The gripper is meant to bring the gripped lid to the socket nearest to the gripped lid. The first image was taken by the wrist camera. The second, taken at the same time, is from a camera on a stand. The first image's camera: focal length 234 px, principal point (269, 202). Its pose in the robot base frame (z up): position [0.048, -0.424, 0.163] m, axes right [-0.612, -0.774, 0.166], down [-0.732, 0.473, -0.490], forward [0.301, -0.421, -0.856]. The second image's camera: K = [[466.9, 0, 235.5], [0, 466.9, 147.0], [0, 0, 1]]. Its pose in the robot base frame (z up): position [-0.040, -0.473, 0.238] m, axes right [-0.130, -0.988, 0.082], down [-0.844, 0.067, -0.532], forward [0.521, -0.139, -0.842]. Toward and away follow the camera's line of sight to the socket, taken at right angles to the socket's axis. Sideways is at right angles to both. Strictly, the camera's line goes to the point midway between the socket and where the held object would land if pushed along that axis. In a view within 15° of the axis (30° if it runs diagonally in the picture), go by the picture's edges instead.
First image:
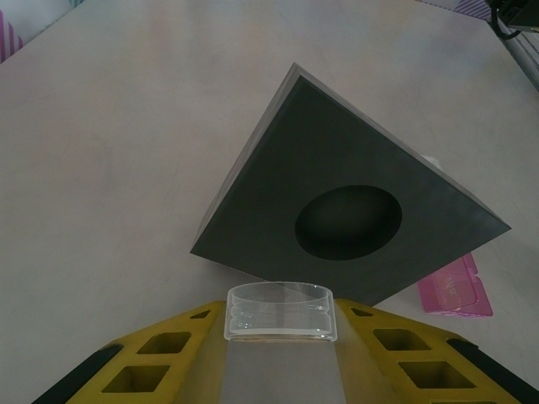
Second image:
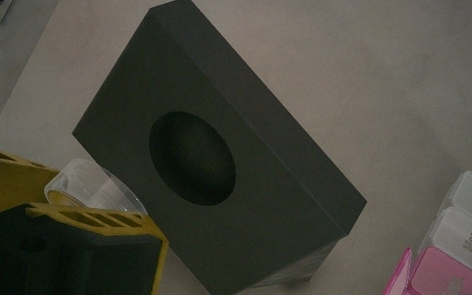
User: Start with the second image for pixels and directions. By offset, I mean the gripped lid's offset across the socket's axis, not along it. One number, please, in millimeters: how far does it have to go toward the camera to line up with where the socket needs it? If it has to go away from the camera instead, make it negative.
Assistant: +31.2 mm

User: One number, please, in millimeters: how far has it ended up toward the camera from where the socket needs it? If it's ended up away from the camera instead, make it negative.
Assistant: -31.2 mm

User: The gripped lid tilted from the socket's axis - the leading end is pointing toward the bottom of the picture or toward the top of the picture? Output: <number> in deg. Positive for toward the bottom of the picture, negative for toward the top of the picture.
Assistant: -11

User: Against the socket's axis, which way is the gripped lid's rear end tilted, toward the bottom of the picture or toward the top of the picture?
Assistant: Down

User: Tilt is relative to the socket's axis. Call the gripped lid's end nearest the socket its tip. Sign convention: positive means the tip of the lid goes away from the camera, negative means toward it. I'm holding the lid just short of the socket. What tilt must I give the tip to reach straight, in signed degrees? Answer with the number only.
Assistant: 15

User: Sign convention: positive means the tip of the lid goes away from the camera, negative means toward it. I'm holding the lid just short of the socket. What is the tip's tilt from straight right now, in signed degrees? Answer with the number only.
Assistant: -15
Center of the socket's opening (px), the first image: (346, 227)
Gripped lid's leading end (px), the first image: (279, 294)
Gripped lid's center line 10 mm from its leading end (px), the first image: (279, 324)
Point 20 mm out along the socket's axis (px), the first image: (362, 273)
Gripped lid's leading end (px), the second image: (109, 194)
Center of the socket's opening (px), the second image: (190, 160)
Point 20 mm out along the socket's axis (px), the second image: (156, 186)
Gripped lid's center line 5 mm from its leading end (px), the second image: (101, 203)
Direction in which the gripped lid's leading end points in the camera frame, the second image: [0.52, -0.67, 0.53]
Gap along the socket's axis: 16.0 mm
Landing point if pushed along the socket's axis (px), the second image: (137, 174)
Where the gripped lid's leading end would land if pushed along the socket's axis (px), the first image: (278, 260)
